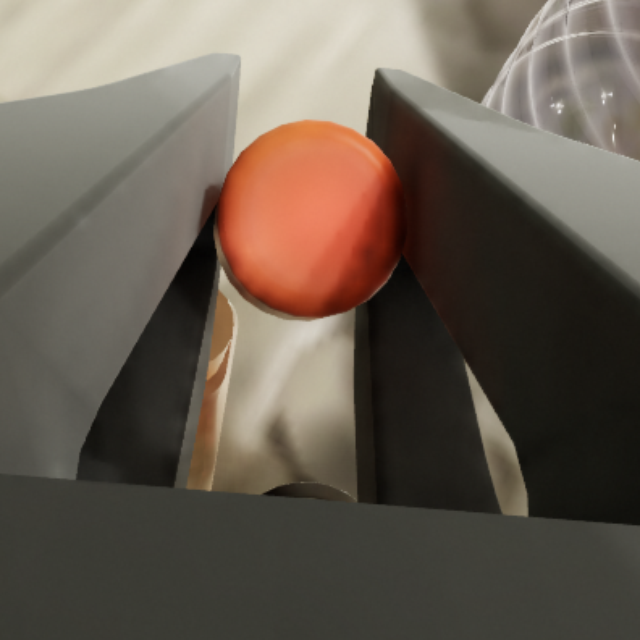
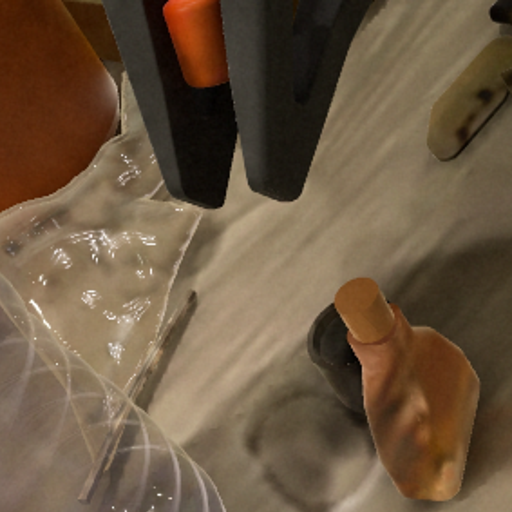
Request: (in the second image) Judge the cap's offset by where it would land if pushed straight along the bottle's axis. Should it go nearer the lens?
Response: Yes
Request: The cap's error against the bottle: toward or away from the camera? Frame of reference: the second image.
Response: Away
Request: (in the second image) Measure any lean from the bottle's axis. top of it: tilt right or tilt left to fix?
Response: left
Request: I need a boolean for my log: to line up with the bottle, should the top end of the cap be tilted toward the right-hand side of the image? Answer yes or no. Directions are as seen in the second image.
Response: no
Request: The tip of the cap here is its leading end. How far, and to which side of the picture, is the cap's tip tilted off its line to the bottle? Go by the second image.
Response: 13° to the left
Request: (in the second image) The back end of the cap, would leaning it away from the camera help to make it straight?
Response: No
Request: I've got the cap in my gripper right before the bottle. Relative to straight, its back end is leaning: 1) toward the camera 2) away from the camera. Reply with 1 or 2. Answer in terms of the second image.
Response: 2
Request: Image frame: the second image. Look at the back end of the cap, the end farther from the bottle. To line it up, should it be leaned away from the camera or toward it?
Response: Toward it
